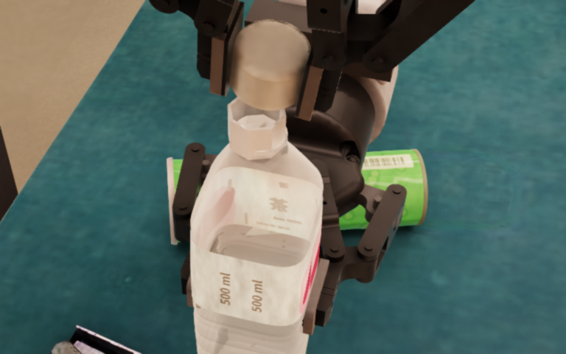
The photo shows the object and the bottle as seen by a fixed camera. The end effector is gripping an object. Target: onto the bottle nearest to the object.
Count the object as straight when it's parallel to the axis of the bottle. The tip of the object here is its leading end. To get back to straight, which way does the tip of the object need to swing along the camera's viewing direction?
Toward the camera
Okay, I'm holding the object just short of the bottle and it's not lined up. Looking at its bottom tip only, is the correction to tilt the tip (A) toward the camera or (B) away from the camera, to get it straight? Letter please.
A
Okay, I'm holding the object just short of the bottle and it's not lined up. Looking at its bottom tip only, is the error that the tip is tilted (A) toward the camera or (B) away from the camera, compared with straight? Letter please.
B
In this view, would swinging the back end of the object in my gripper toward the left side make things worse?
No
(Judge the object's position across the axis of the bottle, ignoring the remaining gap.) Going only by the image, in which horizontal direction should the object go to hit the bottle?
Leftward
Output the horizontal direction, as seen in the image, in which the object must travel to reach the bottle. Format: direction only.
left
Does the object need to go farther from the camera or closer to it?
Farther from the camera, by 1 mm.
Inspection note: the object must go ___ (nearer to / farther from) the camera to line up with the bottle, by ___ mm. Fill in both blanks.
Farther from, 1 mm
